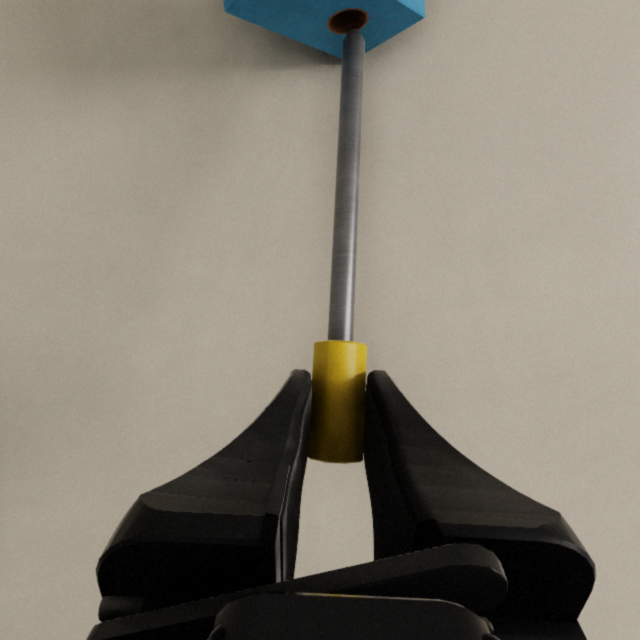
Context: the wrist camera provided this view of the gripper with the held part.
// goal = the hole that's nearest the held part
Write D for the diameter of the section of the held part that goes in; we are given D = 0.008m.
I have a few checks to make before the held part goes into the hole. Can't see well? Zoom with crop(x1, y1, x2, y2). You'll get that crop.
crop(290, 0, 430, 140)
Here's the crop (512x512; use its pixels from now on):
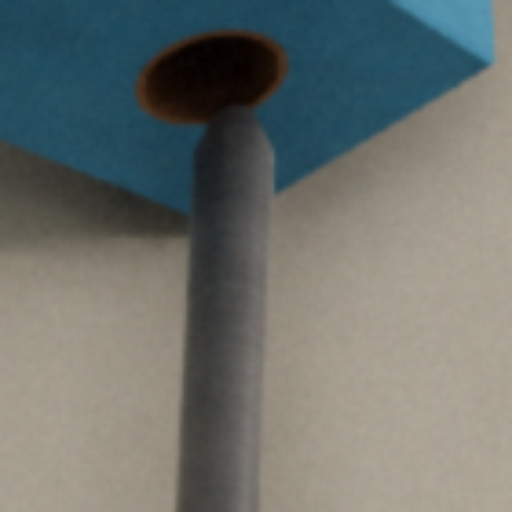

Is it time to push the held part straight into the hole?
No. Tilt the held part's back end 7° right and 20° away from the camera, pivoting on its leading end. Then guide it straight in.
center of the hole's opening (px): [211, 79]
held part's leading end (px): [235, 125]
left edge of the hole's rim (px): [144, 93]
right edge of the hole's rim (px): [279, 65]
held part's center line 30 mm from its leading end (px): [222, 391]
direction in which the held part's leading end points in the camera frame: [0.05, -0.98, 0.19]
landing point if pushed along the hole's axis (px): [230, 77]
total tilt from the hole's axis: 21°
